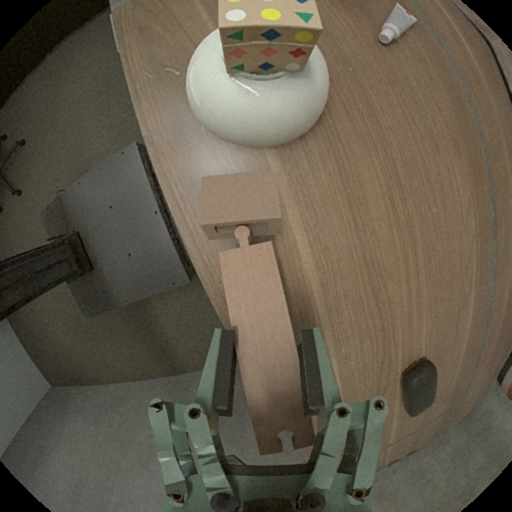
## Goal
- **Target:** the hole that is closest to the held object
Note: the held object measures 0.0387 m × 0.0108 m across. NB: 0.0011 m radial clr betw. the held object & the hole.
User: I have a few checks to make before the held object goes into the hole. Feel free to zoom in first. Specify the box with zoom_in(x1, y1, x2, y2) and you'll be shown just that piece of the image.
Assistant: zoom_in(110, 190, 380, 460)
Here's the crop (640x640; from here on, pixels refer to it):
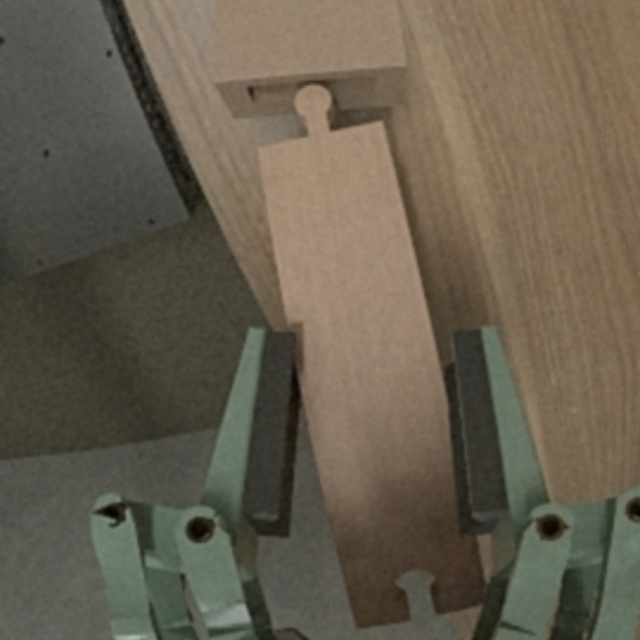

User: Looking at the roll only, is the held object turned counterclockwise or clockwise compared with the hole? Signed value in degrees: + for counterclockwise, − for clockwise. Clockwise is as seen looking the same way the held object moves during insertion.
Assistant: 3

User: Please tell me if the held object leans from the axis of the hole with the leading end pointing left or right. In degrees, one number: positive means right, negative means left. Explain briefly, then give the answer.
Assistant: Leading end at (311,91)
50 mm back along its center line: (342,243)
If it were straight, that would be at (322,247)
The difference has a component of 20.0 px right
At about 3.43 px/mm, that's 20.0 / 3.43 = 5.8 mm
Its back end leans asin(5.8 / 50) = 7° that way, so its leading end points left
So: -7

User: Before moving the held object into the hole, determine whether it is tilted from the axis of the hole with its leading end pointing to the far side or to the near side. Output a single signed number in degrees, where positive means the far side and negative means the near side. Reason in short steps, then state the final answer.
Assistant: If it were straight, the held object would be seen about 64° from end-on
It's seen about 63° from end-on
Its back end leans 64 - 63 = 1° to the near side, so its leading end points to the far side
So: 1

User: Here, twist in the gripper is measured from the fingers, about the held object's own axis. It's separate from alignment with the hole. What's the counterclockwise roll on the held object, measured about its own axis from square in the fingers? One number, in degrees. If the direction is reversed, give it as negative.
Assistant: 2
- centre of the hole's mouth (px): (312,89)
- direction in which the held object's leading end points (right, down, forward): [-0.20, -0.92, 0.33]

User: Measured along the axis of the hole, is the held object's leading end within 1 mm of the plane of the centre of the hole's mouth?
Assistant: yes
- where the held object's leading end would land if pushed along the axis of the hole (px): (311,89)
